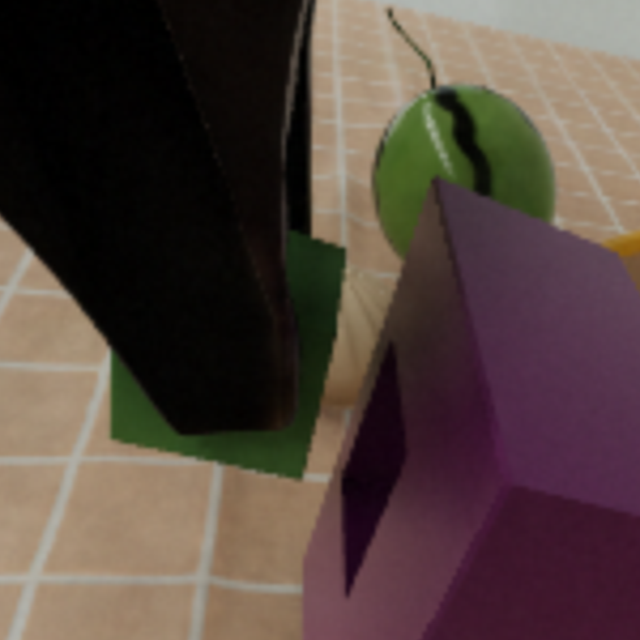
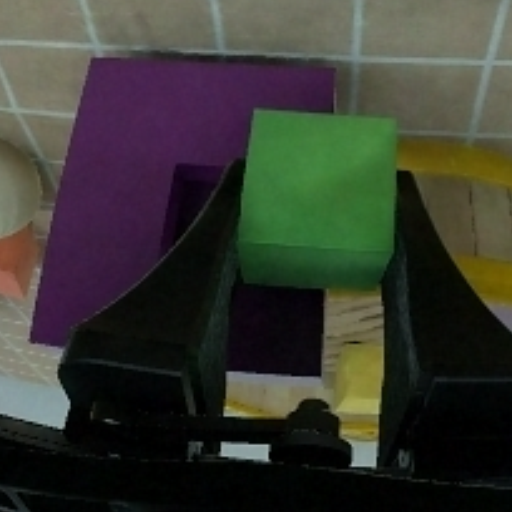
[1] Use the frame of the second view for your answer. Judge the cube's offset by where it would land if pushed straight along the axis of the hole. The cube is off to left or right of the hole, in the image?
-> Right
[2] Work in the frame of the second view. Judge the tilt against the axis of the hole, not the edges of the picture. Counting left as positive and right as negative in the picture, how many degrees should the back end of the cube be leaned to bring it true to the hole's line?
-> 5°
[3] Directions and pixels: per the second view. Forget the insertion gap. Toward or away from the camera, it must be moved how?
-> Away from the camera
